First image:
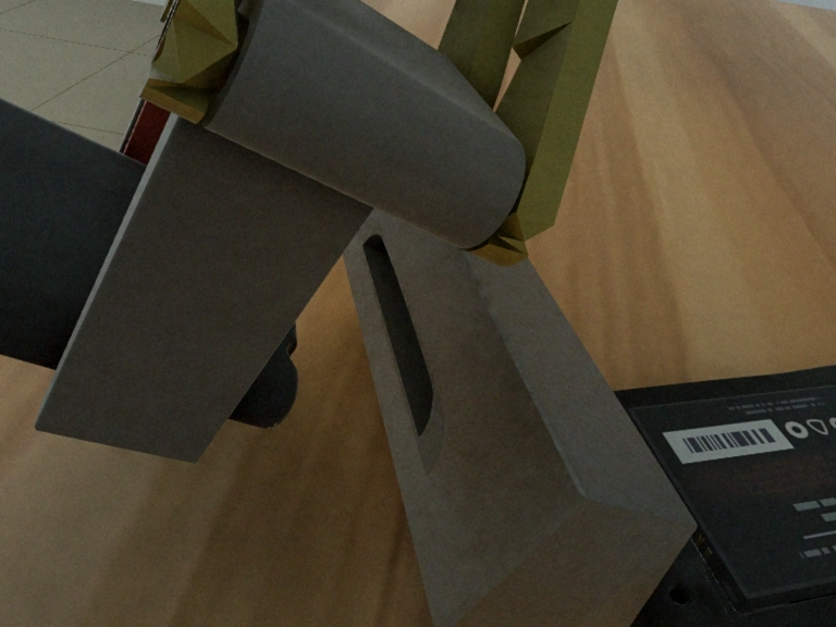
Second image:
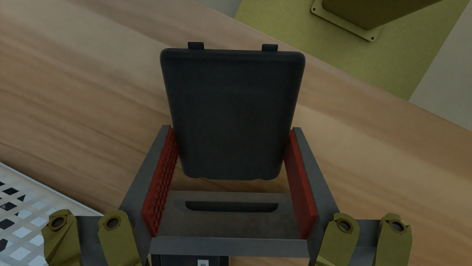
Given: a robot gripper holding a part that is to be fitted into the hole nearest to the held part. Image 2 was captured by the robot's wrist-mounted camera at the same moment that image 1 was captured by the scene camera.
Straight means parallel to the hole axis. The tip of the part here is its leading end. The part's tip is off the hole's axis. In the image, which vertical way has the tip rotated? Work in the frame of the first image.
Down

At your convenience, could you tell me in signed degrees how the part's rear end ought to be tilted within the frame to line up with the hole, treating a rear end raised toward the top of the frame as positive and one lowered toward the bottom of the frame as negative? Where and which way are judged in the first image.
-3°

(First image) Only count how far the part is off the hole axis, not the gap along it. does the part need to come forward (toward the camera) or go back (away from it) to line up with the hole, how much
forward, 3.4 mm

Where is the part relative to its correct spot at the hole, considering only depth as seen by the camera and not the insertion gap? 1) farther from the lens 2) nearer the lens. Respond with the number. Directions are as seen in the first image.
1

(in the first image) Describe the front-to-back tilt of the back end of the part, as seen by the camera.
Leaning toward the camera

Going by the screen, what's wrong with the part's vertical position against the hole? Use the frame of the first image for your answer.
It's low

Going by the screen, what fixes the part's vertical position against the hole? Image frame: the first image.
Bring it higher

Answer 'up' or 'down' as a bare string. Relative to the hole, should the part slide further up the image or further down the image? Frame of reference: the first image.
up
